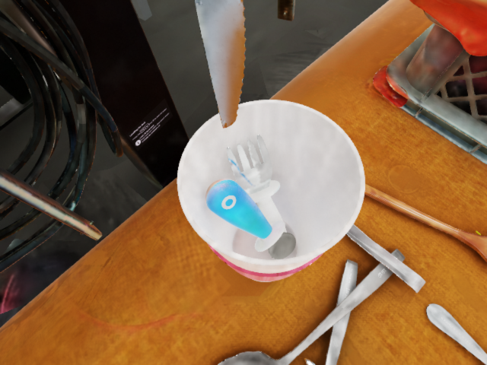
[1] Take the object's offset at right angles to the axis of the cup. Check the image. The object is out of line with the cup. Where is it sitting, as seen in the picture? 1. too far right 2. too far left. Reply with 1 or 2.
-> 2
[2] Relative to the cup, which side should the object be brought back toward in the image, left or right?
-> Right
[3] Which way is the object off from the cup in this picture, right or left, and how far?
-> Left, 15 mm
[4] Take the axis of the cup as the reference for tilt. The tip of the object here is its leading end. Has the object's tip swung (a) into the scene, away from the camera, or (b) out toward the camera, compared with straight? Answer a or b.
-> b
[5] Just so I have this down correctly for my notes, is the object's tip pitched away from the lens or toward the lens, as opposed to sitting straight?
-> Toward
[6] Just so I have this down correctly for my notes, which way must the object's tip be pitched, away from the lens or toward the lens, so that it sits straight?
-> Away
